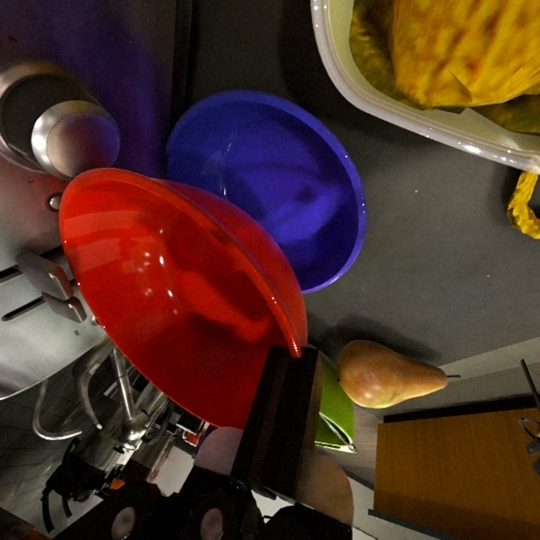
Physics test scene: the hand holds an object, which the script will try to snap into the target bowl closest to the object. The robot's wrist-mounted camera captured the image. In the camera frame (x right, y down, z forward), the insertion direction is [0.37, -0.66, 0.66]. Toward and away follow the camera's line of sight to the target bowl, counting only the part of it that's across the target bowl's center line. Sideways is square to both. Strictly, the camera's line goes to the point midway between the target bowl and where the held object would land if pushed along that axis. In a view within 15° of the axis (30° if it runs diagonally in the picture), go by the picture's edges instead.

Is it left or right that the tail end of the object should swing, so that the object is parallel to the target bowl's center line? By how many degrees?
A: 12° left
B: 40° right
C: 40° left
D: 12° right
D
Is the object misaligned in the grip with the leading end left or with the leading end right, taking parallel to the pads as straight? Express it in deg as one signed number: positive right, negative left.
8
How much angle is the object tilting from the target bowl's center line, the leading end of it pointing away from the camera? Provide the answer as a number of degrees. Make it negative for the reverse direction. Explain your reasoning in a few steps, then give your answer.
Leading end at [223, 281]
30 mm back along its center line: [188, 310]
If it were straight, that would be at [196, 320]
The difference has a component of 2.8 px closer to the camera
At about 0.76 px/mm, that's 2.8 / 0.76 = 3.7 mm
Its tail end leans asin(3.7 / 30) = 7° that way, so its leading end points farther from the camera
=> 7
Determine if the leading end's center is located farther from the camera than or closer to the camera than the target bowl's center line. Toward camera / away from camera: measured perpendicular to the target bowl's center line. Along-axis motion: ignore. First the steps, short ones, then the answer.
Leading end at [223, 281], target bowl at [254, 221]
Gap along the axis ≈ 42.3 mm
Pushed straight in, it lands at [252, 242]
Its miss has a component of 17.8 px farther from the camera
Scale that way ≈ 1.03 px/mm
Offset = 17.8 / 1.03 = 17.3 mm
=> farther
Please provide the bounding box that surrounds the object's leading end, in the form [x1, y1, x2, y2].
[165, 202, 296, 343]
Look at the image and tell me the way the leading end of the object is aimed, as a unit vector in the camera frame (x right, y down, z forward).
[0.46, -0.45, 0.76]
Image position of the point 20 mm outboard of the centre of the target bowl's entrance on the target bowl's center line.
[240, 237]
